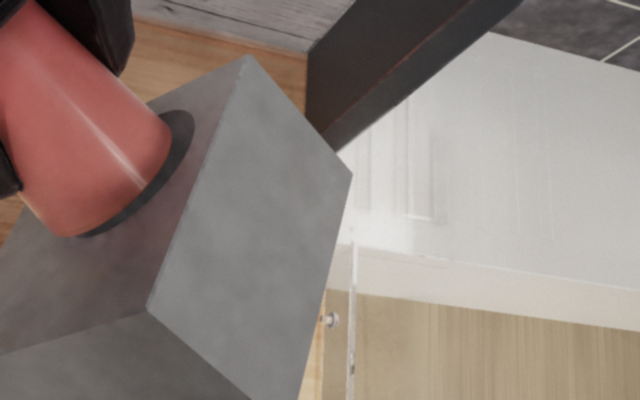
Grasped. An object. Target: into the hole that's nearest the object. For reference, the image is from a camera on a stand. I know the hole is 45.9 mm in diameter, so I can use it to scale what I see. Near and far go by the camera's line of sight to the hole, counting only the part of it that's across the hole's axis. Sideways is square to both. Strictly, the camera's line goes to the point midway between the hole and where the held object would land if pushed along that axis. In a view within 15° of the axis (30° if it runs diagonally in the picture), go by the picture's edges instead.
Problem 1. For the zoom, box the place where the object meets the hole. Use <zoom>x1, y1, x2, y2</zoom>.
<zoom>0, 20, 280, 300</zoom>
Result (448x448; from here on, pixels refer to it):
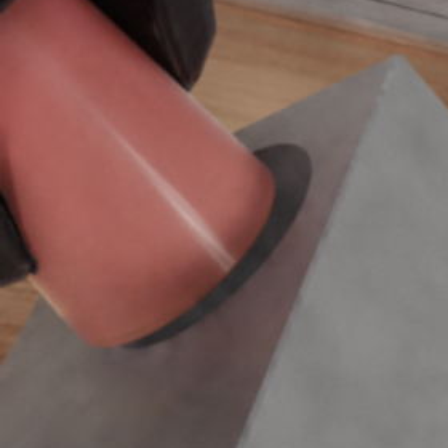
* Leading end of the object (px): (174, 251)
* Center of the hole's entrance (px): (207, 242)
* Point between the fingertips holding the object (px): (57, 152)
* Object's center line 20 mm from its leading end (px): (96, 169)
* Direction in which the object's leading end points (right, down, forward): [0.52, 0.66, 0.55]
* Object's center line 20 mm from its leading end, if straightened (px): (90, 173)
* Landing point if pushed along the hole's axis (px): (183, 259)

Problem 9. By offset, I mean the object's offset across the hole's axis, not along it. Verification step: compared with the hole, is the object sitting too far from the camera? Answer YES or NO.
YES

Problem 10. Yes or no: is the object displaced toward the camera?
No

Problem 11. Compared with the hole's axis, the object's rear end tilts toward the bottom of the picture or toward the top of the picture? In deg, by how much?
3° up

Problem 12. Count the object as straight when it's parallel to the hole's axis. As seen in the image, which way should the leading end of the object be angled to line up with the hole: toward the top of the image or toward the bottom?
top

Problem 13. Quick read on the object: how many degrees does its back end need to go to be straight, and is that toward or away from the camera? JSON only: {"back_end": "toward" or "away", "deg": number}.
{"back_end": "away", "deg": 2}
